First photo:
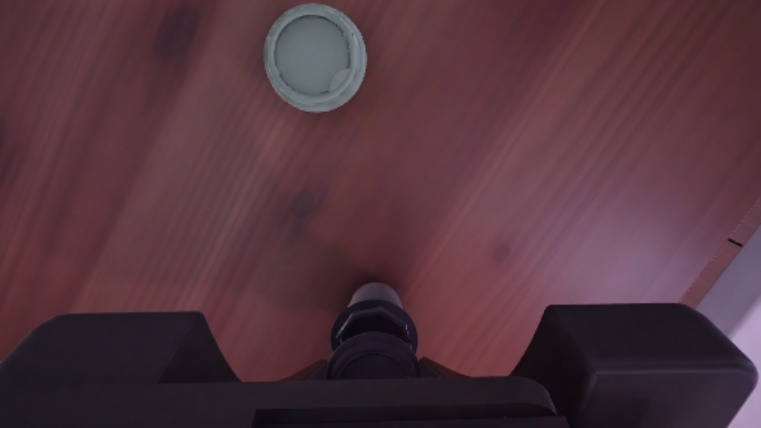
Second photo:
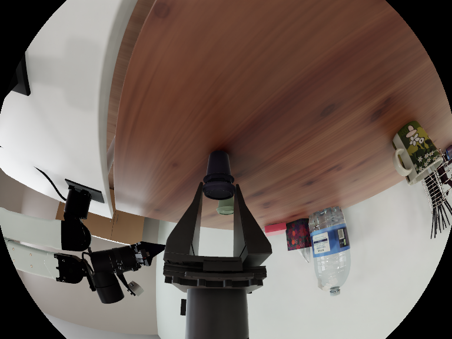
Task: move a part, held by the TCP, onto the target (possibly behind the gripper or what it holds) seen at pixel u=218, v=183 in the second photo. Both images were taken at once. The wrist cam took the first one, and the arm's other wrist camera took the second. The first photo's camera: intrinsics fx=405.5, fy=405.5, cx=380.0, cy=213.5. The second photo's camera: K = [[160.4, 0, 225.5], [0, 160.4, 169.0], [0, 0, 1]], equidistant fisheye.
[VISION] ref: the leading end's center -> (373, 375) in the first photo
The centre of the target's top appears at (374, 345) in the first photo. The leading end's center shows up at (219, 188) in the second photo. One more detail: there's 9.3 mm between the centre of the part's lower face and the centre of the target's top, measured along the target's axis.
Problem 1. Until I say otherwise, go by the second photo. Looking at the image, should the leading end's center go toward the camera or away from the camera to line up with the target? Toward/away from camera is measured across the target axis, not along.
away
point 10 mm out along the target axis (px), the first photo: (373, 359)
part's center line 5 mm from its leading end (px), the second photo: (218, 193)
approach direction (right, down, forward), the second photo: [-0.02, -0.85, 0.52]
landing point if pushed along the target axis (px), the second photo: (219, 181)
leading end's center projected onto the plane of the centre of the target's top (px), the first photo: (374, 362)
